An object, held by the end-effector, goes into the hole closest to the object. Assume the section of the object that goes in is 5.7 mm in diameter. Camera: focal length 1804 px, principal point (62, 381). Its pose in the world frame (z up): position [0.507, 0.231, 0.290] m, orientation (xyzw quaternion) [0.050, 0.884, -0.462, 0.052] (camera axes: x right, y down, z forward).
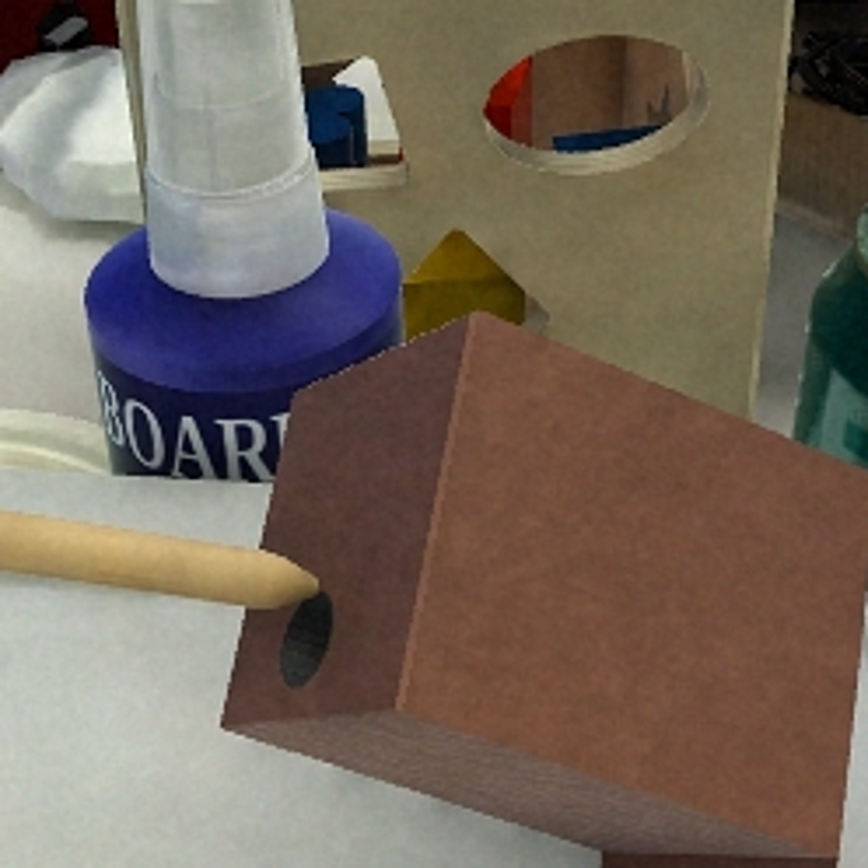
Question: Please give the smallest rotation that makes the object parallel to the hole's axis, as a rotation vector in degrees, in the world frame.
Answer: [4, -7, -5]
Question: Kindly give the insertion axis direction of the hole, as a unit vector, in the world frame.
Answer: [-0.83, 0.00, -0.55]
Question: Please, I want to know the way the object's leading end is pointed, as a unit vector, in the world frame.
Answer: [-0.89, -0.11, -0.44]
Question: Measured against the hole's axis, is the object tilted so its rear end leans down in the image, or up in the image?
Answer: down
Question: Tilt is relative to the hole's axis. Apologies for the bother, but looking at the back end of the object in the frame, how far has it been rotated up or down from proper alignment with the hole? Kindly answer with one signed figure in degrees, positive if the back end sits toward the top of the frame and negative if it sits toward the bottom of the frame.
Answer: -10°
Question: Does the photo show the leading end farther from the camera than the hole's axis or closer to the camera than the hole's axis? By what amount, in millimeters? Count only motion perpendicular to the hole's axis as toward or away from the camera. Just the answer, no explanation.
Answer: closer, 0.7 mm
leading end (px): (313, 587)
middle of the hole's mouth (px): (306, 638)
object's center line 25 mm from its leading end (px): (74, 550)
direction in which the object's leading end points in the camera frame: [0.94, 0.17, 0.30]
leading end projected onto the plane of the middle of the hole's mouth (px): (325, 591)
